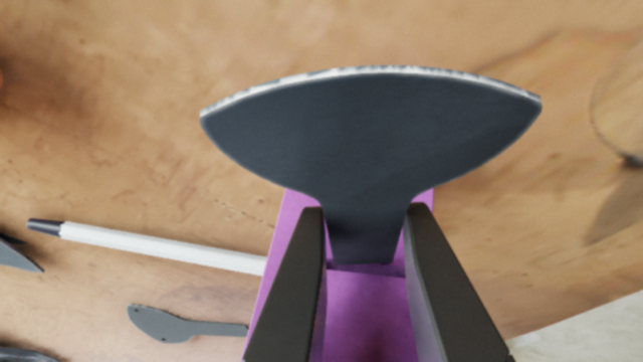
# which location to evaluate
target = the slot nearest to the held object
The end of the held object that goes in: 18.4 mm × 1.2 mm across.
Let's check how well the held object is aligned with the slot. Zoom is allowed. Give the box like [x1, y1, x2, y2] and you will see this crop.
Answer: [170, 0, 530, 360]
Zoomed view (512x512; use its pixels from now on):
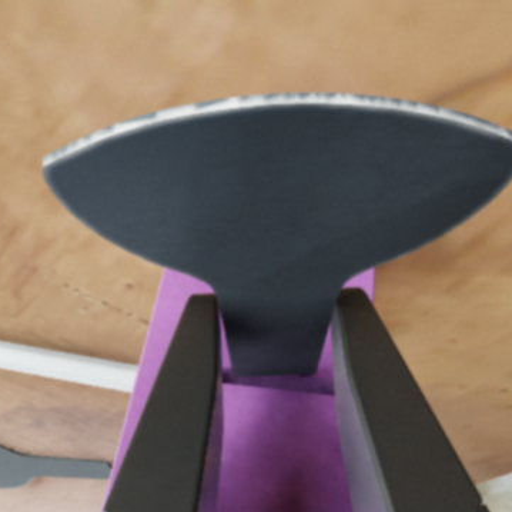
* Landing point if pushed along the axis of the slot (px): (274, 373)
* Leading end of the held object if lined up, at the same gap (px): (276, 380)
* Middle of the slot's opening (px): (276, 381)
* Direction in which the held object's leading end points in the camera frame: [0.05, 0.46, 0.89]
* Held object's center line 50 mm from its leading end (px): (279, 226)
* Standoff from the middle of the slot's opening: 0.2 mm
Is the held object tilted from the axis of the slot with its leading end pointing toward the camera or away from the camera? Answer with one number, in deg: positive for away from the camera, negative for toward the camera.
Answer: 12
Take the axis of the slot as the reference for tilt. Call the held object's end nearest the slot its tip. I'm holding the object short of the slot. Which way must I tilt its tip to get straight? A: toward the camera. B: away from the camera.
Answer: A
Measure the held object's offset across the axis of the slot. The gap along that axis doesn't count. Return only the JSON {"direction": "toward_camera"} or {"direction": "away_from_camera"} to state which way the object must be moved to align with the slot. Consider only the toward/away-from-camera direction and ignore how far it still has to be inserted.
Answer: {"direction": "toward_camera"}
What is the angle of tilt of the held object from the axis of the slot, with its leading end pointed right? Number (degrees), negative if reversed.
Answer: -1
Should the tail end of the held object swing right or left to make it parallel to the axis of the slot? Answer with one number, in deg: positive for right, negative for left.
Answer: -1
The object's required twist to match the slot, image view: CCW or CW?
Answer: CW
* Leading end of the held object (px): (274, 372)
